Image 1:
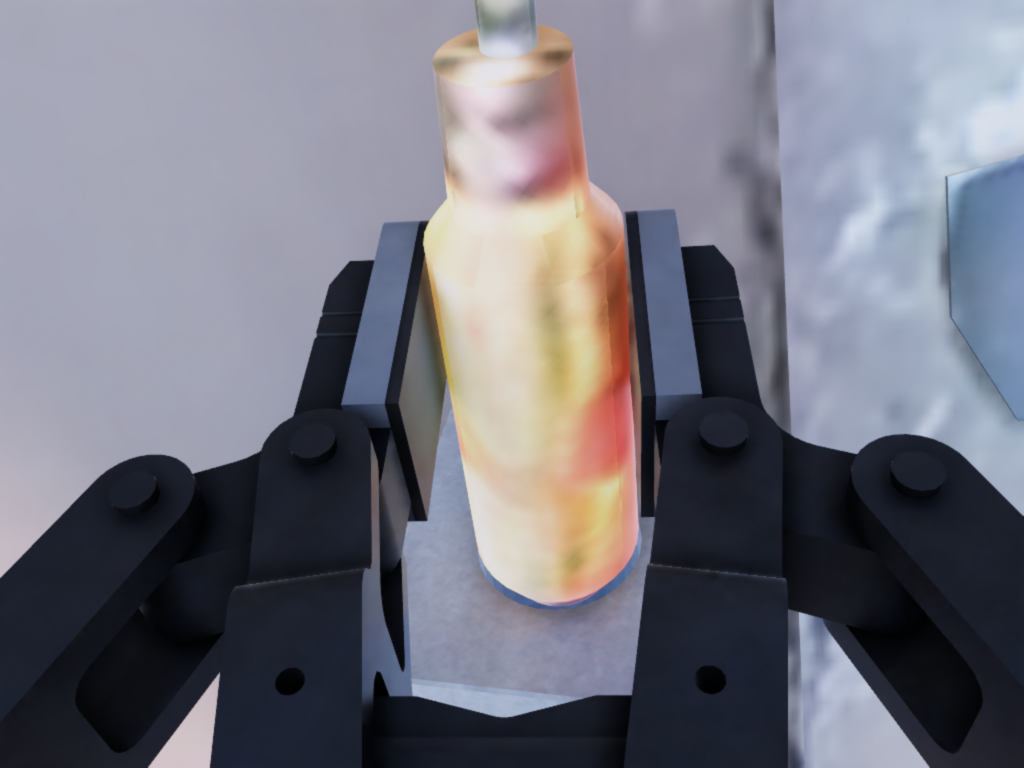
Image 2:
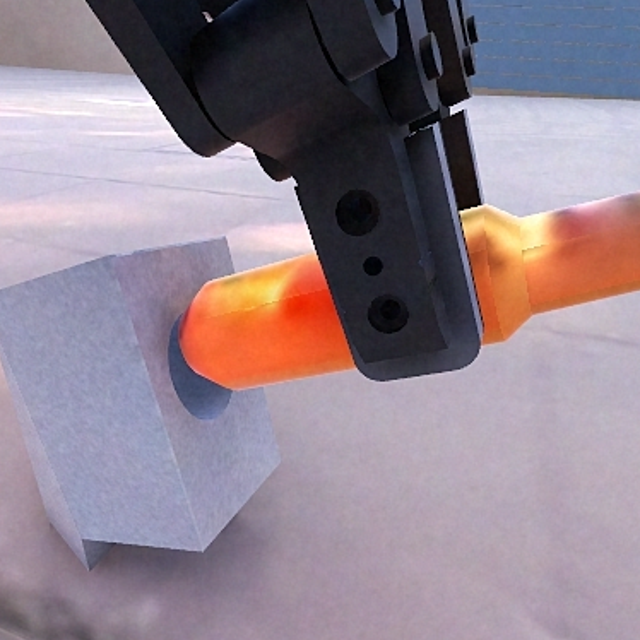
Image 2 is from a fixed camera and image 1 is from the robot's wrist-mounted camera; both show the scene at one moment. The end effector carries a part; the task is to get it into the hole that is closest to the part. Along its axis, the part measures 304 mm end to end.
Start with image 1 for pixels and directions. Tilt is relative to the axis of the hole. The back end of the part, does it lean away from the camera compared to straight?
No

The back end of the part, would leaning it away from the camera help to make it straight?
Yes

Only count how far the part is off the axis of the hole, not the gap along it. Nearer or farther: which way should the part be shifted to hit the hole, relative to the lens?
Farther

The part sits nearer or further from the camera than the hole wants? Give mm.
Nearer, 7.1 mm.

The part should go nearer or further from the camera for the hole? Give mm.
Further, 7.1 mm.
